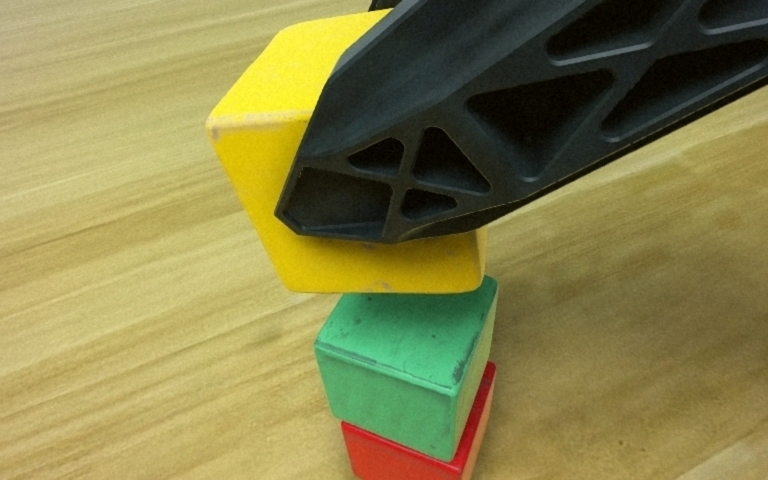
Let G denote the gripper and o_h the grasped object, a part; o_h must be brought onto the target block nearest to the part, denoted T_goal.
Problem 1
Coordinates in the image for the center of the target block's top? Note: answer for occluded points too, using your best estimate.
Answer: x=409, y=308
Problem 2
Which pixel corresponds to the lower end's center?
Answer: x=396, y=228
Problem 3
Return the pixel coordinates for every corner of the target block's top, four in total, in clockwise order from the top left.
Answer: x=373, y=242, x=501, y=276, x=456, y=396, x=308, y=344
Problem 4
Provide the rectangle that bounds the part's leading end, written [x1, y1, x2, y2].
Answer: [283, 169, 492, 297]
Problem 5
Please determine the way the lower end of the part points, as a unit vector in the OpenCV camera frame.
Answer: [0.21, 0.73, 0.65]
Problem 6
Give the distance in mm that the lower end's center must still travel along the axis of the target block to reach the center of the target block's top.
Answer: 35 mm
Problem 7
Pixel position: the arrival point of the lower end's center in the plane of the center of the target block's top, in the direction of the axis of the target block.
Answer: x=402, y=322
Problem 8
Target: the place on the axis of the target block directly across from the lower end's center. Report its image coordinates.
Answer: x=404, y=213
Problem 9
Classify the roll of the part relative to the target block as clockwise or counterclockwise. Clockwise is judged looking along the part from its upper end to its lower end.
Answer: counterclockwise
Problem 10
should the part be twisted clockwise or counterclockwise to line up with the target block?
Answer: clockwise
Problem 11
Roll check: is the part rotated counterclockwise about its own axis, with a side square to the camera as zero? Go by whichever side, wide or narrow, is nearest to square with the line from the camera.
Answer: no
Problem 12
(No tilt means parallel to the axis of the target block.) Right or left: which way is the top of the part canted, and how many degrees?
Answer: Left, 8.3 degrees
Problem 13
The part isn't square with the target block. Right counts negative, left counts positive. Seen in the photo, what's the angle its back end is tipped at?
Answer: 8.3°
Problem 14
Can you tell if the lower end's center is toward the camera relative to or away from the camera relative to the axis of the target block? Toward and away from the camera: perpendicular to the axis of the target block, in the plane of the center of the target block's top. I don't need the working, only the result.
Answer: toward
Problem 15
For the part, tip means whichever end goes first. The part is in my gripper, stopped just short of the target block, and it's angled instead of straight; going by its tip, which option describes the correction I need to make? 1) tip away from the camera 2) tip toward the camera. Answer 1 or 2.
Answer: 1
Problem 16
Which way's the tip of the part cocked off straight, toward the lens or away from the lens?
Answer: Toward
